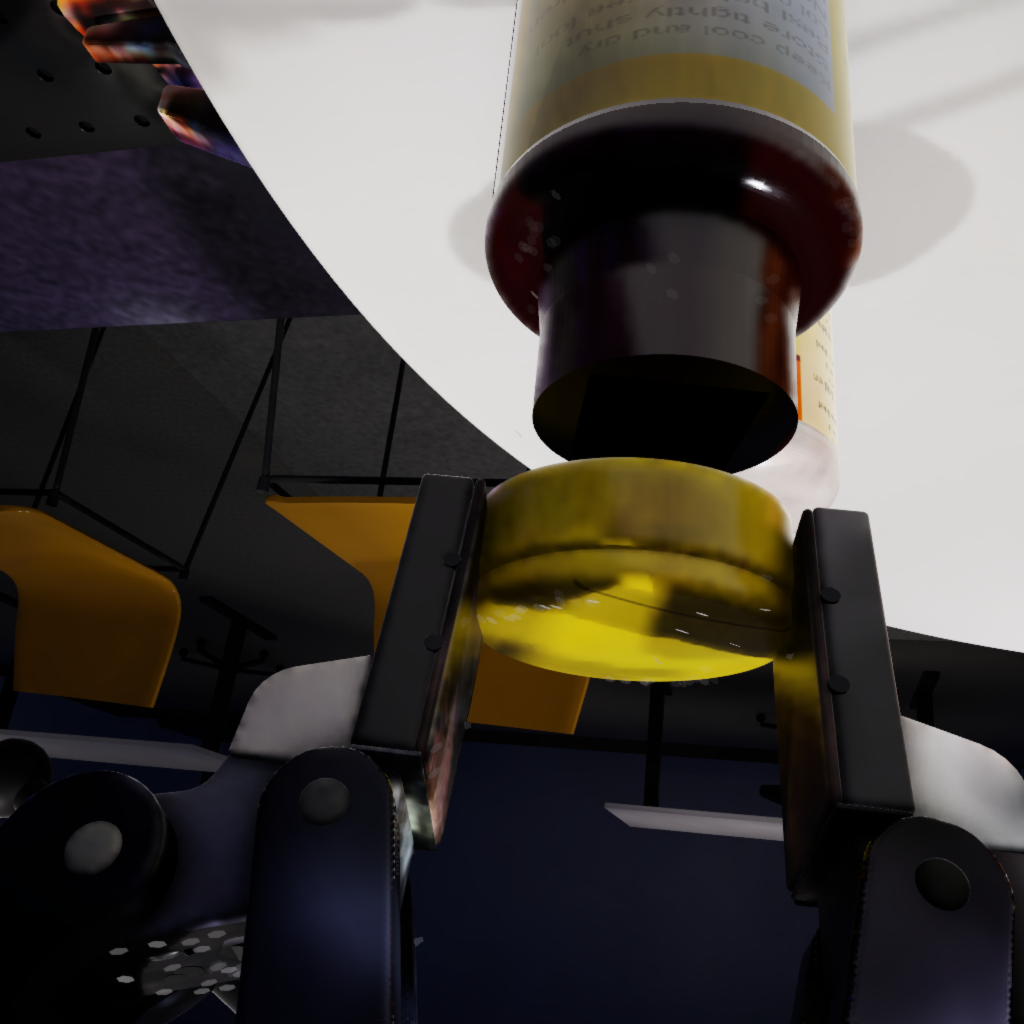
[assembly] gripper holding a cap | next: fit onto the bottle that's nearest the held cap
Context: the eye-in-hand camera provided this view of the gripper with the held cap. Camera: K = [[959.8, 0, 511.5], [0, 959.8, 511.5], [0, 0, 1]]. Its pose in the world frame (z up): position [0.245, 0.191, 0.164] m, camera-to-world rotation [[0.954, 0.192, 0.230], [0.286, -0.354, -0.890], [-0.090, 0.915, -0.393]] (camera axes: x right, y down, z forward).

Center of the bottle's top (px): x=662, y=425
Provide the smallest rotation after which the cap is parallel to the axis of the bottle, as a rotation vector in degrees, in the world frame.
[1, 0, 0]
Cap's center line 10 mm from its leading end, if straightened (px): x=628, y=603
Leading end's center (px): x=631, y=529
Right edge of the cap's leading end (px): x=790, y=535
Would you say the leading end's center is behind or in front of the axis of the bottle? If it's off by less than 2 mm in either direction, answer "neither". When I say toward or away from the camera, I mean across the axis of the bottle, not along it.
Behind
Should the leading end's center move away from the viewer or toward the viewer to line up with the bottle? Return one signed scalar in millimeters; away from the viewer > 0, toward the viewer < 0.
-8.3
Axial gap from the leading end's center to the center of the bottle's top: 10.8 mm
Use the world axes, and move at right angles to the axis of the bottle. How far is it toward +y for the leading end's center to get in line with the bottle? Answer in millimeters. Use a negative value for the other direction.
+8.9
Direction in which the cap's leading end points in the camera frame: [0.09, -0.91, 0.41]
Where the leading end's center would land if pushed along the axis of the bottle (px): x=635, y=455
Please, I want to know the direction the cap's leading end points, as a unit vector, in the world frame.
[0.00, -0.02, -1.00]
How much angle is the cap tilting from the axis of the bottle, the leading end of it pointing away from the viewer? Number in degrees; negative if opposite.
+1
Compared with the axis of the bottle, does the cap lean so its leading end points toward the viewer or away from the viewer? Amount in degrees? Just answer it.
Away, 1 degree
